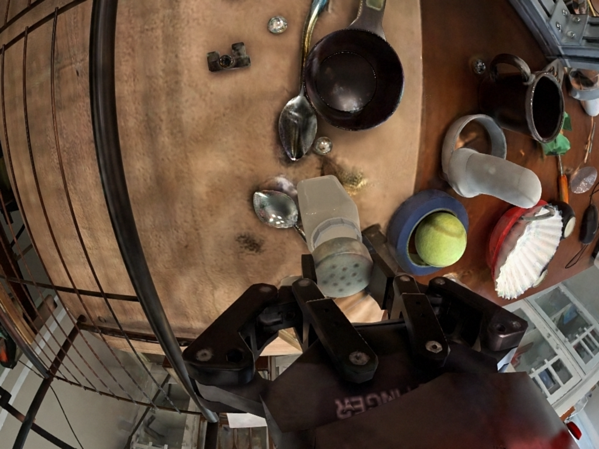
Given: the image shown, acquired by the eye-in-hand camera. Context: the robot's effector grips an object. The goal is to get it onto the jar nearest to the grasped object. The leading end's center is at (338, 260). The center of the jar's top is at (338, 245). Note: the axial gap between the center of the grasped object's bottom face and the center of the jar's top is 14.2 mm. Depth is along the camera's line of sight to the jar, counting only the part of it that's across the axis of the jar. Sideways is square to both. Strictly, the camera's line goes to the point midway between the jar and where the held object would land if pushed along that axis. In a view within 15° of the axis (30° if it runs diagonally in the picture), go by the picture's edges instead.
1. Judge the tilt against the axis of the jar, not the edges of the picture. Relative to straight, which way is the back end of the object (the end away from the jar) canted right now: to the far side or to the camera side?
Far side
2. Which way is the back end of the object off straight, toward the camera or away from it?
Away from the camera, by 4.3°.
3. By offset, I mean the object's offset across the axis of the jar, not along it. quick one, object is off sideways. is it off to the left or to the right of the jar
to the left
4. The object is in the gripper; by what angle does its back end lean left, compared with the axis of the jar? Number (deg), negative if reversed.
3.3
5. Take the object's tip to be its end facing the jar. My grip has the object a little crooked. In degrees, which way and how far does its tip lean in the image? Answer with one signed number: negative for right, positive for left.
-3.3°
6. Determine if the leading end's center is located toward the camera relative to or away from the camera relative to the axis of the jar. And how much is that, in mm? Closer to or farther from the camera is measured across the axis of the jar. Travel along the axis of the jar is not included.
Away, 1.8 mm
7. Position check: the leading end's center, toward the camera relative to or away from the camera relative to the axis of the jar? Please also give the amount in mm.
Away, 1.8 mm
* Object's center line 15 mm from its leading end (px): (342, 276)
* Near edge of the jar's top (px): (331, 225)
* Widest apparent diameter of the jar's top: 49 px
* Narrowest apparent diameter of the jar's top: 41 px
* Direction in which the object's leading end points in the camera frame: [-0.05, -0.53, 0.85]
